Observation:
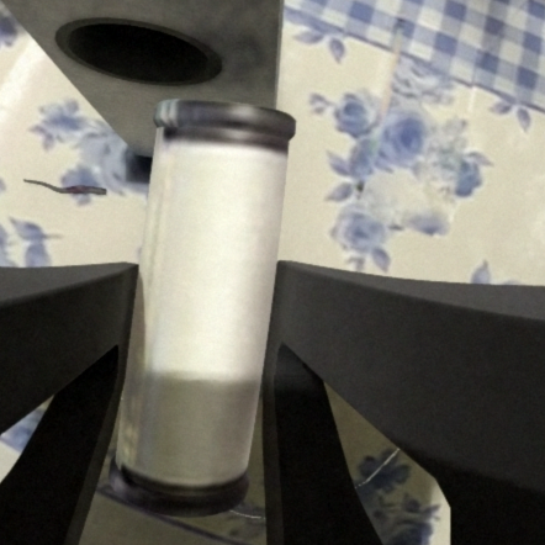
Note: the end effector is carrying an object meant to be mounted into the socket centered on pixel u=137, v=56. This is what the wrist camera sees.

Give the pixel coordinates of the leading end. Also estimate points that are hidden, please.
(225,111)

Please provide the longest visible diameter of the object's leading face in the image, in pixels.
142

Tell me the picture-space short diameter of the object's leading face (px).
20

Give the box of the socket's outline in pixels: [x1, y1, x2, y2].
[66, 23, 209, 82]

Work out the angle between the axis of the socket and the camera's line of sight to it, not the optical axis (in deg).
69

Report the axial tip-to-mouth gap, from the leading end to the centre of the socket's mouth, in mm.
6.2

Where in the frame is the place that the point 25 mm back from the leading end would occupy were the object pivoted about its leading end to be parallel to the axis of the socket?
(203,283)

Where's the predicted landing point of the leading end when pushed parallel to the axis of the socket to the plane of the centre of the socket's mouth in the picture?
(230,72)

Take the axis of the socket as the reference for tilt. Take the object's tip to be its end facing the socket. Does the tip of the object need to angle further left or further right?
Further right

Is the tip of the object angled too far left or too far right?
Too far left

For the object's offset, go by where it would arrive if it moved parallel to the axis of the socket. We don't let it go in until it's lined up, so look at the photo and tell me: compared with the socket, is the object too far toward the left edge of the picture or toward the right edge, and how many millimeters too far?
Toward the right edge, 14.0 mm

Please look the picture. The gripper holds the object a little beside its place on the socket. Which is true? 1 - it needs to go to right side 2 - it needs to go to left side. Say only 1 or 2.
2

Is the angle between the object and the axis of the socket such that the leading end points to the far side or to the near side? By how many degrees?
8° to the near side
